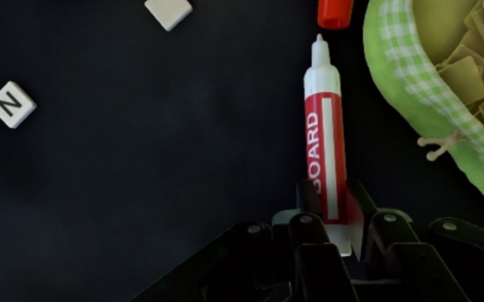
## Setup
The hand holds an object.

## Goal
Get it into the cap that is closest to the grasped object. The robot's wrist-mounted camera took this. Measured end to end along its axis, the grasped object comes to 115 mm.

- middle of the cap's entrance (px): [333, 23]
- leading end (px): [319, 34]
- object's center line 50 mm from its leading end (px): [324, 122]
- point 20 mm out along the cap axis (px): [328, 62]
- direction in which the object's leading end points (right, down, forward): [-0.01, -0.97, 0.24]
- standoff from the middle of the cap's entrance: 4.5 mm
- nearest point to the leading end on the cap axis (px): [332, 32]
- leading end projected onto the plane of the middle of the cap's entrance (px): [320, 25]

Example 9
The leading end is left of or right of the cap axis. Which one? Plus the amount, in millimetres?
left, 6.4 mm

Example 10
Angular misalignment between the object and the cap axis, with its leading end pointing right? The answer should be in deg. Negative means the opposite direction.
-9

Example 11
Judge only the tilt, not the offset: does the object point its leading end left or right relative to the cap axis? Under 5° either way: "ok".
left

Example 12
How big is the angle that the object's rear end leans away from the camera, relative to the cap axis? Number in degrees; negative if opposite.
-16

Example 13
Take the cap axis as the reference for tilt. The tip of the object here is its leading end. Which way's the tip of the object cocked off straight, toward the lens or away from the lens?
Away

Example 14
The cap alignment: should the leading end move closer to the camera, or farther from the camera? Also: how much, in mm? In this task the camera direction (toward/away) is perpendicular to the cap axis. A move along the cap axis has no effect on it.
closer, 4.3 mm
